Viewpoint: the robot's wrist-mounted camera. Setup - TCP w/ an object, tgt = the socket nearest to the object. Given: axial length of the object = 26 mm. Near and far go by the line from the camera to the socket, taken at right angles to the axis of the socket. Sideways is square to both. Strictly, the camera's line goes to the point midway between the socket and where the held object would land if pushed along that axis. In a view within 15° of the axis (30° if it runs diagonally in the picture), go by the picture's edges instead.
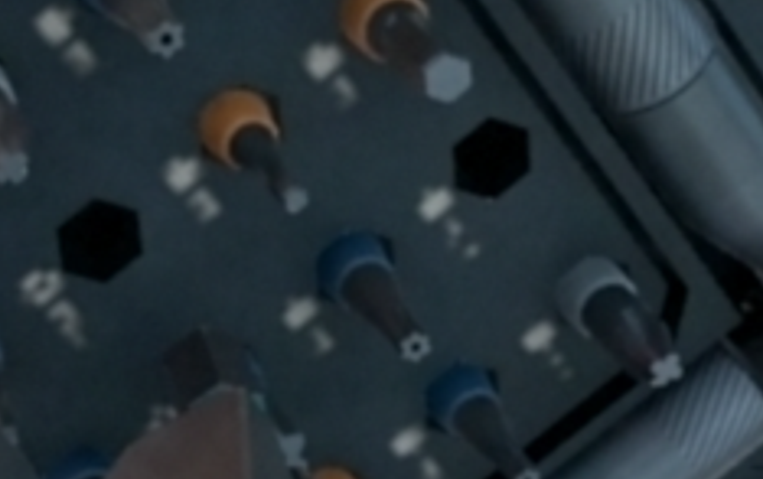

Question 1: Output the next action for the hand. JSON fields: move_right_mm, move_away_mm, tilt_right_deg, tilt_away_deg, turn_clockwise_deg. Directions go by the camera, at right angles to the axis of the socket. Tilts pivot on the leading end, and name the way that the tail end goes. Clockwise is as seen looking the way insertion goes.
{"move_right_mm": -1.9, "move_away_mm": -8.4, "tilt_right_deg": 7, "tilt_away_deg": 1, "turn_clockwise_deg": 0}
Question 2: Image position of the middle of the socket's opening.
(100, 240)
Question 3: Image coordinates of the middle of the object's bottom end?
(202, 361)
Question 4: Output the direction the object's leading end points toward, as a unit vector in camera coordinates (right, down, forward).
[-0.15, -0.42, 0.89]
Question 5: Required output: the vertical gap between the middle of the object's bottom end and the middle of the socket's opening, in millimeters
10.8 mm
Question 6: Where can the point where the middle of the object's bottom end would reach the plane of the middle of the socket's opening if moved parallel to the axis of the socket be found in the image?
(165, 302)
